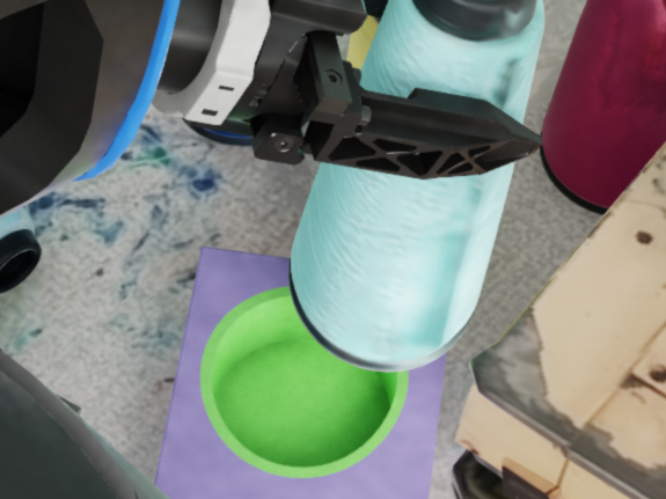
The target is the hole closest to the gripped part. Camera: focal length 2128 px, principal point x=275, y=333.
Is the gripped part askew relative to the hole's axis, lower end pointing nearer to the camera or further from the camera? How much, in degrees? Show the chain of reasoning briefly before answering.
Lower end at x=383, y=284
50 mm back along its center line: x=409, y=200
If it were straight, that would be at x=393, y=203
The difference has a component of 4.6 px further from the camera
At about 2.46 px/mm, that's 4.6 / 2.46 = 1.9 mm
Its upper end leans asin(1.9 / 50) = 2° that way, so its lower end points nearer to the camera
So: Nearer, 2 degrees
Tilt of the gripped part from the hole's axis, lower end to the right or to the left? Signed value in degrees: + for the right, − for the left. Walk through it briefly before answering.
Lower end at x=383, y=284
50 mm back along its center line: x=409, y=200
If it were straight, that would be at x=393, y=203
The difference has a component of 16.1 px to the right
At about 3.01 px/mm, that's 16.1 / 3.01 = 5.3 mm
Its upper end leans asin(5.3 / 50) = 6° that way, so its lower end points to the left
So: -6
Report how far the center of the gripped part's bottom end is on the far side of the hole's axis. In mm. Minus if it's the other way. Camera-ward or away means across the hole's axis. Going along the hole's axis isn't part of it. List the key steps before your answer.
Lower end at x=383, y=284, hole at x=304, y=379
Gap along the axis ≈ 61.5 mm
Pushed straight in, it lands at x=372, y=373
Its miss has a component of 12.5 px further from the camera
Scale that way ≈ 2.29 px/mm
Offset = 12.5 / 2.29 = 5.5 mm
So: 5.5
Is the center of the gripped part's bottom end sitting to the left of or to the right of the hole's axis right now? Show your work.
Lower end at x=383, y=284, hole at x=304, y=379
Gap along the axis ≈ 61.5 mm
Pushed straight in, it lands at x=372, y=373
Its miss has a component of 66.5 px to the right
Scale that way ≈ 2.66 px/mm
Offset = 66.5 / 2.66 = 25.0 mm
So: Right
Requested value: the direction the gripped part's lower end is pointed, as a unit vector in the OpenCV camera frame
[-0.14, 0.54, 0.83]
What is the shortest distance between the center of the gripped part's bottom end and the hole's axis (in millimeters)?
25.6 mm
